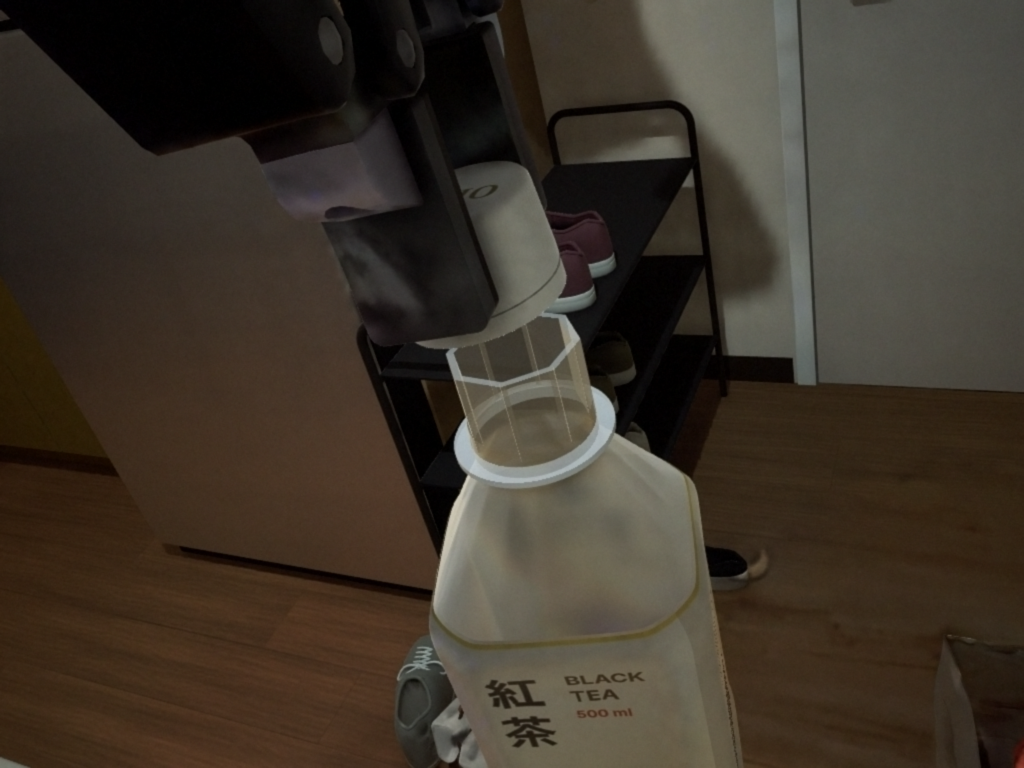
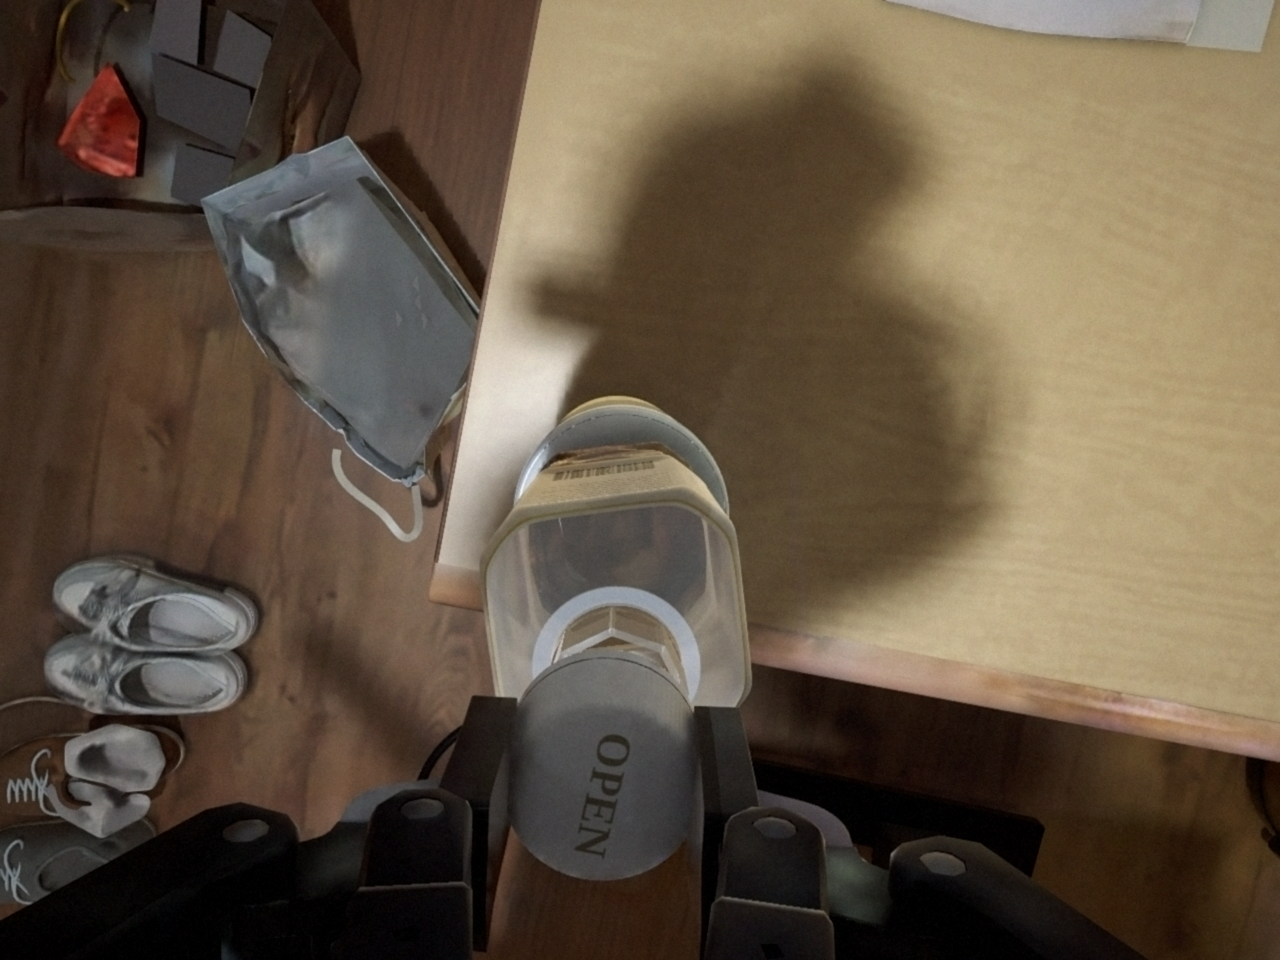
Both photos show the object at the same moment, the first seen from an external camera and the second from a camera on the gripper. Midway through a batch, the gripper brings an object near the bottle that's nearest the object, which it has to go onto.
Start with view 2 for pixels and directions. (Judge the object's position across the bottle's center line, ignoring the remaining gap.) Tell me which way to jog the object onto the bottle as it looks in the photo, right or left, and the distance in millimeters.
Right, 1.6 millimeters

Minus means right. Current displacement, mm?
1.6 mm

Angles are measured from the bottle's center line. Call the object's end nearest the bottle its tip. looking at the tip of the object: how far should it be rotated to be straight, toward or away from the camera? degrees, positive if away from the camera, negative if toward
+6°

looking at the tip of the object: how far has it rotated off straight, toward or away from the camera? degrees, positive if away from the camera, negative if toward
-6°

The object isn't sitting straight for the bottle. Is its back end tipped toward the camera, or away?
Away

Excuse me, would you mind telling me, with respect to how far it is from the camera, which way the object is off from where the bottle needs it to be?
Too far from the camera
